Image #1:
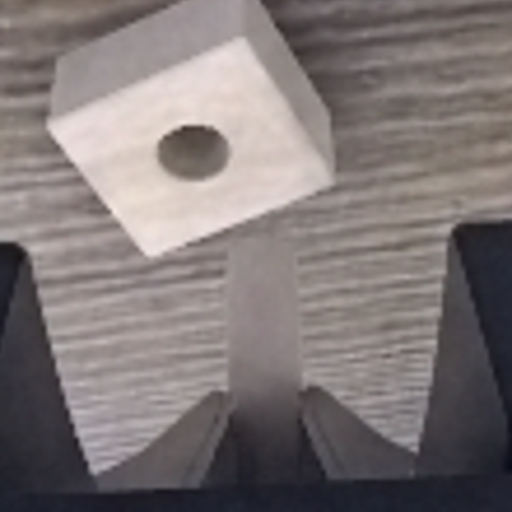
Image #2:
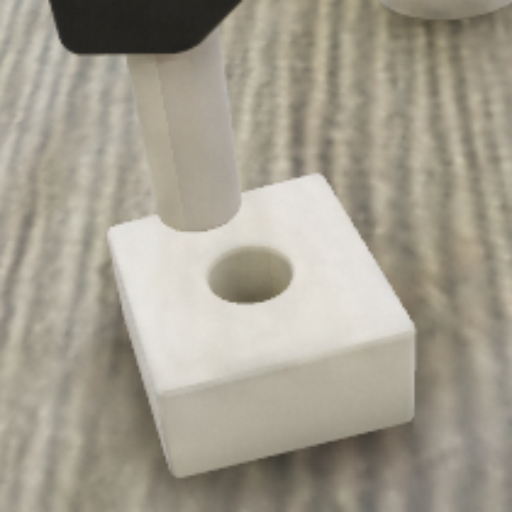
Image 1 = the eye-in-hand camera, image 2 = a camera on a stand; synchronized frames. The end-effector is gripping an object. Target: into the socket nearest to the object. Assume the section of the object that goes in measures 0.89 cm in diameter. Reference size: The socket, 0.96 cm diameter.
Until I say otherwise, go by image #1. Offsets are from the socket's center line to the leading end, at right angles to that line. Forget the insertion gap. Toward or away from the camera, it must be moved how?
Toward the camera
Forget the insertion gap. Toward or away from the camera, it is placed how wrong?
Too far away from the camera
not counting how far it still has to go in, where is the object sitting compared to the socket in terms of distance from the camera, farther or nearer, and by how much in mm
farther, 2.3 mm
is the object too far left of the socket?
no
